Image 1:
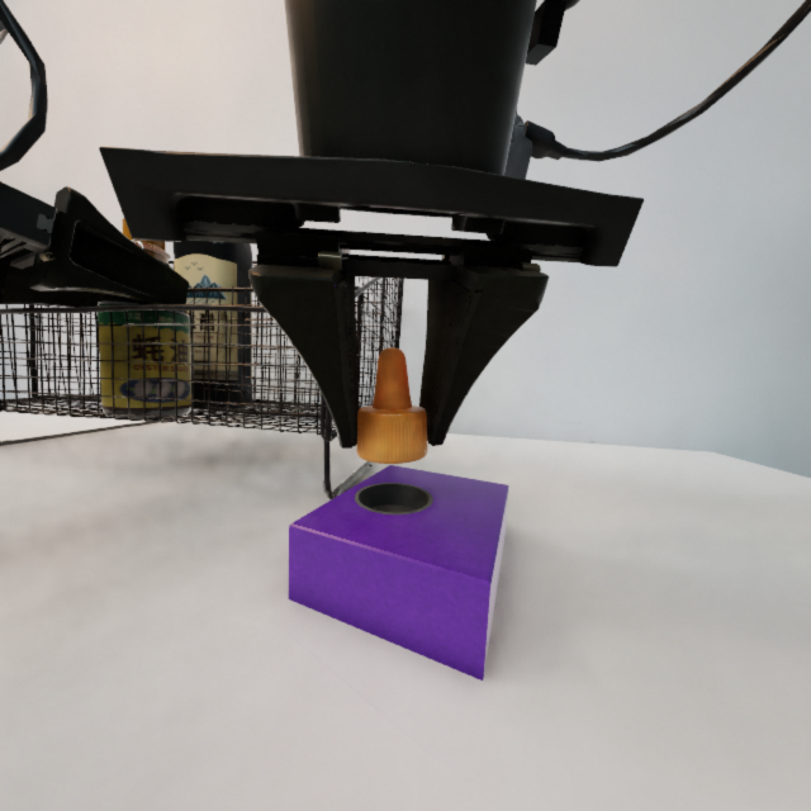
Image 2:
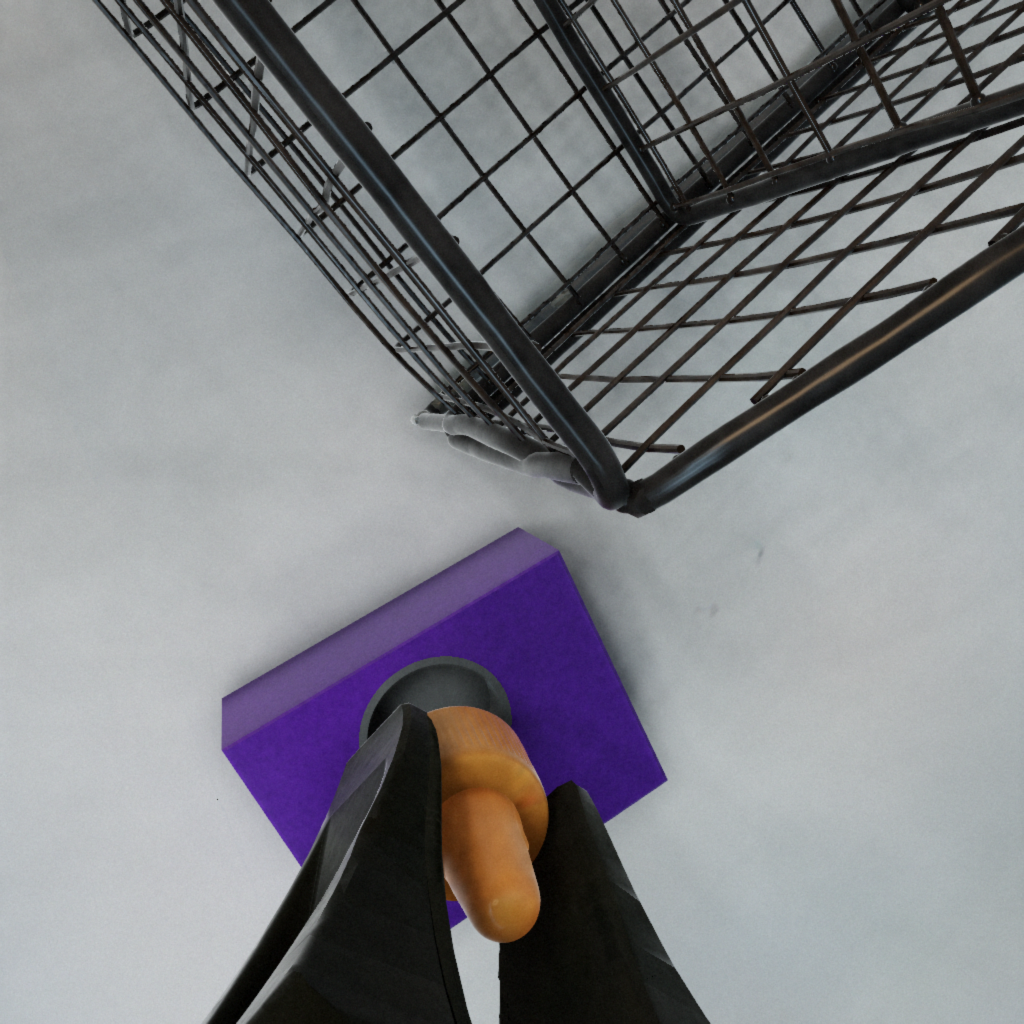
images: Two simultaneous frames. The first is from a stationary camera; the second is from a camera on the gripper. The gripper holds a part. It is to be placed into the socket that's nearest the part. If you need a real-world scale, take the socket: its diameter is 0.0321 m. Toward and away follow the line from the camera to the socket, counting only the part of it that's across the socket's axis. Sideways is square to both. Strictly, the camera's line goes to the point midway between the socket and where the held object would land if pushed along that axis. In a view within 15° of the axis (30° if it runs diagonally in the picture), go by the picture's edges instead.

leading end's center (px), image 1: [392, 452]
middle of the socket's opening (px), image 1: [393, 496]
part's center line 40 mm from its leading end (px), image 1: [392, 361]
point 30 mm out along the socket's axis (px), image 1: [396, 432]
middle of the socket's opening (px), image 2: [437, 731]
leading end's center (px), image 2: [451, 777]
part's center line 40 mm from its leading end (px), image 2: [502, 898]
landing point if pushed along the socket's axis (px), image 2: [427, 734]
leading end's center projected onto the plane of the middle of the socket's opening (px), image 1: [390, 498]

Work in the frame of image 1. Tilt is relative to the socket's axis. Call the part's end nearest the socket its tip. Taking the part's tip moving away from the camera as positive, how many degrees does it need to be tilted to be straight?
-2°

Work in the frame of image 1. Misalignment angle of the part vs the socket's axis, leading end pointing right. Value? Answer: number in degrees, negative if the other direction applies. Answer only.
+3

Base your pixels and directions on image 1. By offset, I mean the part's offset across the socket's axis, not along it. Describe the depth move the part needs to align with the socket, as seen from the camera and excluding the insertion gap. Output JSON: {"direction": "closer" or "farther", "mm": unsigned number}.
{"direction": "farther", "mm": 2}

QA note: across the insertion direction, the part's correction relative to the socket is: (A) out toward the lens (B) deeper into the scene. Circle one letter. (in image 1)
B

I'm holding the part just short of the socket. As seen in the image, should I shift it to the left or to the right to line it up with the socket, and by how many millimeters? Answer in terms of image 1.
To the right, 2 mm

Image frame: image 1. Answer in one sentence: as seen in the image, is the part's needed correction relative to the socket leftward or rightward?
Its needed correction is rightward.
